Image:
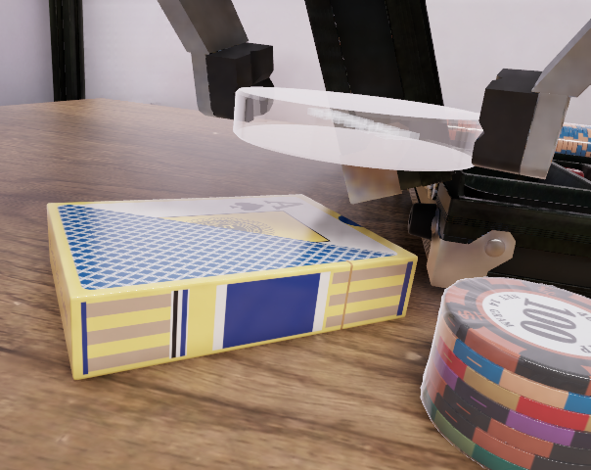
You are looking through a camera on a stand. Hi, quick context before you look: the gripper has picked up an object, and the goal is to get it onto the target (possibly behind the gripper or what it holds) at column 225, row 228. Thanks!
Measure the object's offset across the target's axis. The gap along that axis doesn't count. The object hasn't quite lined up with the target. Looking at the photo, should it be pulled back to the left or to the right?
It should be pulled back to the left.
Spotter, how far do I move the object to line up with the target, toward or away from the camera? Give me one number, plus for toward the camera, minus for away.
-10.1 mm
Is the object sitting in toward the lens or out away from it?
in
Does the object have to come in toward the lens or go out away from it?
out
